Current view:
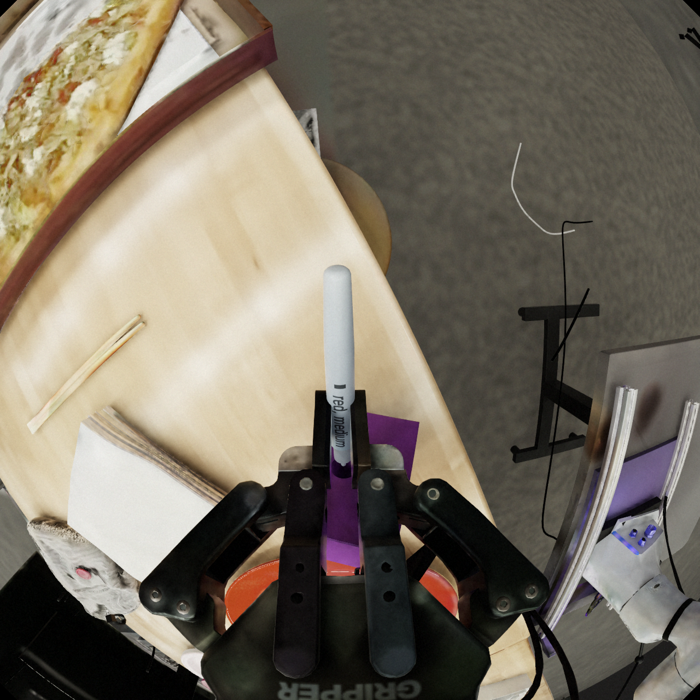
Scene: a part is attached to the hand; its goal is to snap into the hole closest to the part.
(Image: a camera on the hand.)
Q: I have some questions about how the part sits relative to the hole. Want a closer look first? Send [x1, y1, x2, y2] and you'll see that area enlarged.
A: [290, 400, 390, 500]
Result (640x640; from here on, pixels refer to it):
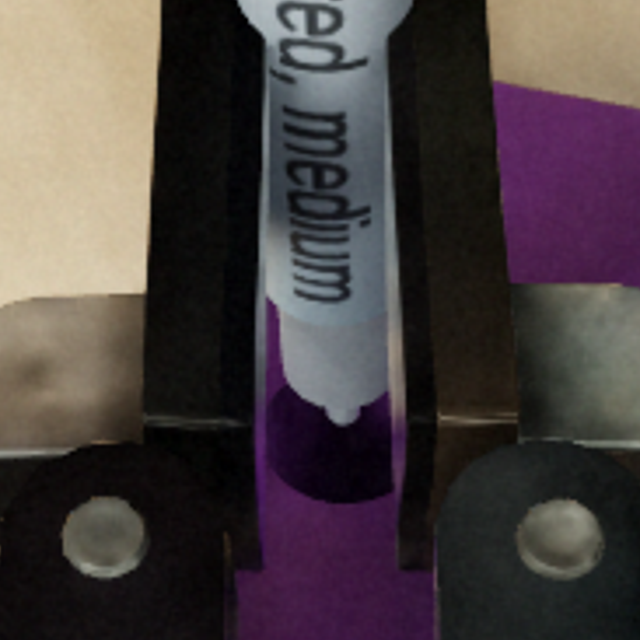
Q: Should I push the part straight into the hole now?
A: Yes. It's lined up and straight, so push it straight in.
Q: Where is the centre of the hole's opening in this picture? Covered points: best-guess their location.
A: (344, 432)
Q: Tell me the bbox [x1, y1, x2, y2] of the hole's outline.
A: [261, 363, 428, 503]
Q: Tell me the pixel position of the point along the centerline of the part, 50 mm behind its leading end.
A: (328, 16)
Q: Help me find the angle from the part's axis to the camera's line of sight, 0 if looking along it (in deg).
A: 31°
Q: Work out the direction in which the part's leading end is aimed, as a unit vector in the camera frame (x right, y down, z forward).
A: [0.00, 0.77, 0.63]
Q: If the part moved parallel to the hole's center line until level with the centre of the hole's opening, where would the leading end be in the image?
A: (343, 431)
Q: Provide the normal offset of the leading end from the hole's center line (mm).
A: 0 mm
